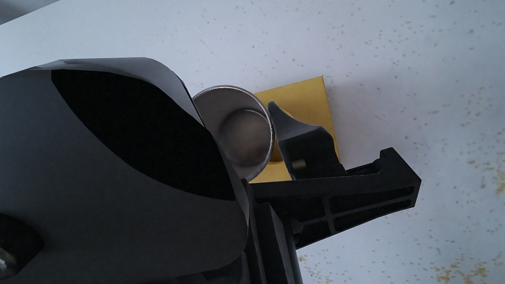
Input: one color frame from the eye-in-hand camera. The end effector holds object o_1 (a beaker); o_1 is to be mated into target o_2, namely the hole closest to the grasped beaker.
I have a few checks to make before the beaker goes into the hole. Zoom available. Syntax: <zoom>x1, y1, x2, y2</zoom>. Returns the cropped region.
<zoom>200, 70, 380, 250</zoom>
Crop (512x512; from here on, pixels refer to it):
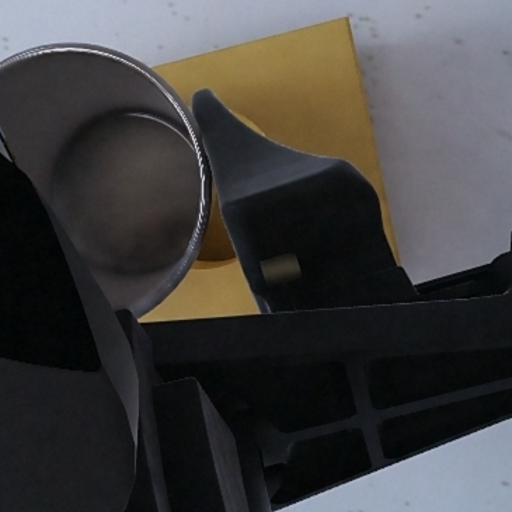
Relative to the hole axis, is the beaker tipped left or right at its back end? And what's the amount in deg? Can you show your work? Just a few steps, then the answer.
Leading end at x=131, y=191
50 mm back along its center line: x=96, y=190
If it were straight, that would be at x=85, y=187
The difference has a component of 11.1 px right
At about 3.3 px/mm, that's 11.1 / 3.3 = 3.4 mm
Its back end leans asin(3.4 / 50) = 4° that way, so its leading end points left
=> 4° right
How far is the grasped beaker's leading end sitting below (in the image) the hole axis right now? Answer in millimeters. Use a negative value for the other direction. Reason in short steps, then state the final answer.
Leading end at x=131, y=191, hole at x=198, y=187
Gap along the axis ≈ 17.5 mm
Pushed straight in, it lands at x=143, y=192
Its miss has a component of 5.0 px toward the bottom of the picture
Scale that way ≈ 2.53 px/mm
Offset = 5.0 / 2.53 = 2.0 mm
=> 2.0
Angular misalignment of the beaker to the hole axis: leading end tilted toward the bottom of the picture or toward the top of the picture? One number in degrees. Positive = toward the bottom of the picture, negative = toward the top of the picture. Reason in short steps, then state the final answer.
Leading end at x=131, y=191
50 mm back along its center line: x=96, y=190
If it were straight, that would be at x=85, y=187
The difference has a component of 3.8 px toward the bottom of the picture
At about 3.49 px/mm, that's 3.8 / 3.49 = 1.1 mm
Its back end leans asin(1.1 / 50) = 1° that way, so its leading end points toward the top of the picture
=> -1
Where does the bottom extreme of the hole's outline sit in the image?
x=198, y=269
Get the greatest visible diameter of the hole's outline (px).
165
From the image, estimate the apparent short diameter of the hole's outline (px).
162
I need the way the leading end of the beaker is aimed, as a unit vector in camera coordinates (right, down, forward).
[0.17, -0.02, 0.98]
